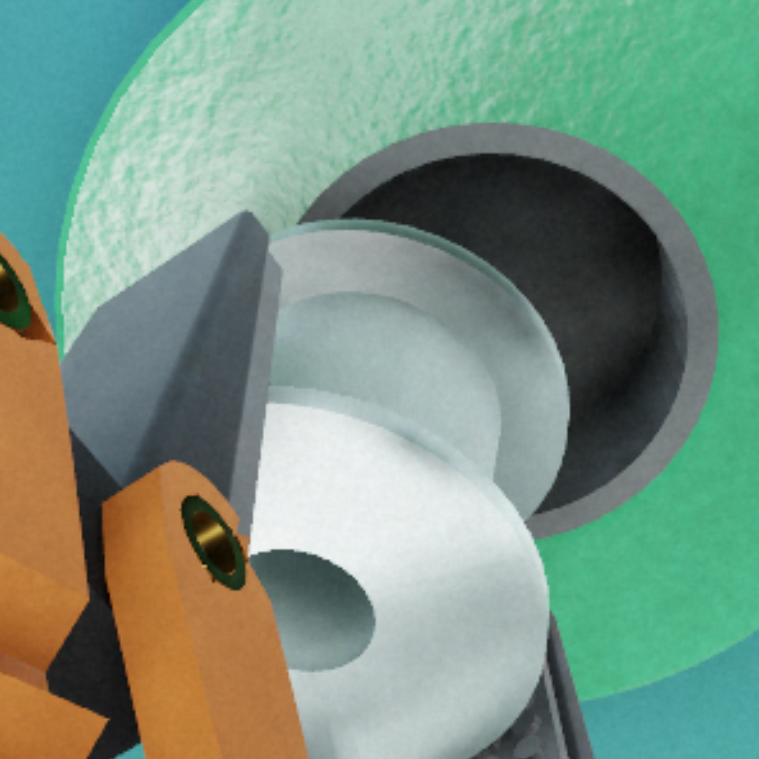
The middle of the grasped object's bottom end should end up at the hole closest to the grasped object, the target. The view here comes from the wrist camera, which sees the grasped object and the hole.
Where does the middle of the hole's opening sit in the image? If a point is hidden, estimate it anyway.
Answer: [487, 346]

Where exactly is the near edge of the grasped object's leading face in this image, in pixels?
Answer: [367, 219]

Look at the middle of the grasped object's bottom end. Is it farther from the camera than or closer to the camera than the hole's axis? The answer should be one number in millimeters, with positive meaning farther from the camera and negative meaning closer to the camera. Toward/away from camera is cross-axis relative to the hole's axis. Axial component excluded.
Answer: 4.0

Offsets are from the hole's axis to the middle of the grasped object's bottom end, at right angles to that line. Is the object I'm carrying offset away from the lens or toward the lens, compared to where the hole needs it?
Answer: It's offset away from the lens.

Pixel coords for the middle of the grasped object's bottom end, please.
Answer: [367, 399]

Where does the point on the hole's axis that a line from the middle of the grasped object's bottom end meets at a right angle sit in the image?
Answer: [488, 375]

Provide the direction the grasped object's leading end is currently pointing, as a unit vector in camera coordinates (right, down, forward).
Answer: [0.20, -0.50, 0.84]

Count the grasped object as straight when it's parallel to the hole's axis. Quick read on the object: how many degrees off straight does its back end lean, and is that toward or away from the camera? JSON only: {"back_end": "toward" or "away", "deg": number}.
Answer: {"back_end": "away", "deg": 9}

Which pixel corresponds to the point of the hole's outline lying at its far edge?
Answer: [476, 519]

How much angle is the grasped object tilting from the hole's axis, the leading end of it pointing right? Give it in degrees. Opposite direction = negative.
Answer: 7

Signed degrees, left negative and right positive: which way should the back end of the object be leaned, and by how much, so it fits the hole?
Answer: +7°

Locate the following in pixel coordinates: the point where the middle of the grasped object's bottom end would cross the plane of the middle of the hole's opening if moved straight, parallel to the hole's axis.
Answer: [372, 369]

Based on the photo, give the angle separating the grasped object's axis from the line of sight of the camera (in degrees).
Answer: 34

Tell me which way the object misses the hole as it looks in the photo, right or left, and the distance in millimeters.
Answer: Left, 14.9 millimeters

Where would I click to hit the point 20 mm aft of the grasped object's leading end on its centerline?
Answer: [335, 495]
